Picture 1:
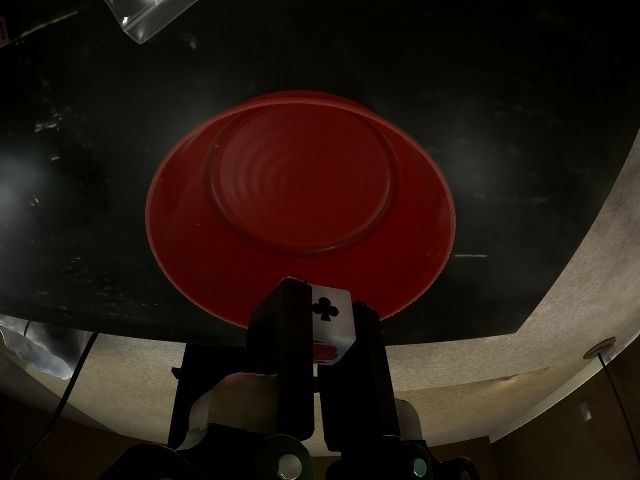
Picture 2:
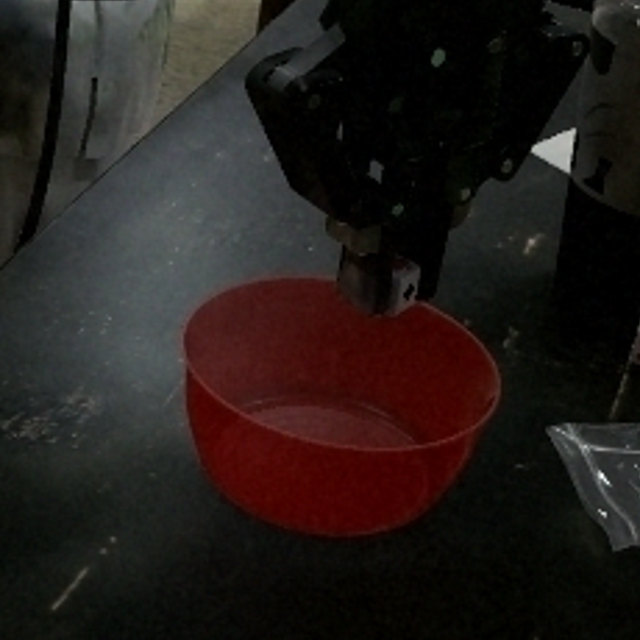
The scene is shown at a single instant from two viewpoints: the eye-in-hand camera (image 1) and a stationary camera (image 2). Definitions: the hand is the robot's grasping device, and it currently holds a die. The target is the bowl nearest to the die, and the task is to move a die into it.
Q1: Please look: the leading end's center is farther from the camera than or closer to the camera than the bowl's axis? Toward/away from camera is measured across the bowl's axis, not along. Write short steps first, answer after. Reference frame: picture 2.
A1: Picture 2: leading end at (386, 302), bowl at (341, 356)
Picture 1: leading end at (314, 301), bowl at (298, 256)
Let g be the gap along the axis, d the offset away from picture 2's camera, and s the offset to the right in picture 2
s ≈ 11.7 mm
In picture 2 it looks 21.8 mm out along the axis: 0.86 g + 0.51 d - 0.01 s = 21.8
In picture 1 it looks 5.0 mm across the axis (right is positive): -0.97 d - 0.24 s = 5.0
Solving: g = 30.3 mm, d = -8.0 mm
Answer: Closer
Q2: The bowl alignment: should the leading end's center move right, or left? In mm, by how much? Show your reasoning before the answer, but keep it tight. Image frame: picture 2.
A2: Leading end at (386, 302), bowl at (341, 356)
Gap along the axis ≈ 30.3 mm
Pushed straight in, it lands at (371, 373)
Its miss has a component of 32.3 px right
Scale that way ≈ 2.75 px/mm
Offset = 32.3 / 2.75 = 11.7 mm
Answer: 11.7 mm left
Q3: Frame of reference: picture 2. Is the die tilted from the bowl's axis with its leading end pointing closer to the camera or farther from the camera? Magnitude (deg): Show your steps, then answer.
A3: Leading end at (386, 302)
10 mm back along its center line: (391, 277)
If it were straight, that would be at (391, 277)
The difference has a component of 0.1 px closer to the camera
At about 1.35 px/mm, that's 0.1 / 1.35 = 0.1 mm
Its back end leans asin(0.1 / 10) = 1° that way, so its leading end points farther from the camera
Answer: 1° farther
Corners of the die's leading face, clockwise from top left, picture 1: (294, 279), (351, 288), (332, 320), (281, 312)
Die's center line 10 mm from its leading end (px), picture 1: (315, 332)
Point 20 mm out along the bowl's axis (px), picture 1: (297, 299)
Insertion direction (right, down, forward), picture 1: [-0.02, -0.68, 0.73]
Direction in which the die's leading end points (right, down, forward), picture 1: [-0.03, -0.68, 0.73]
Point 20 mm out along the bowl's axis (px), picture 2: (351, 309)
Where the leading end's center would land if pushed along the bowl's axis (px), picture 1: (314, 230)
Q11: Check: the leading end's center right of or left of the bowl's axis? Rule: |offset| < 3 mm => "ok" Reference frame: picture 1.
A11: Right
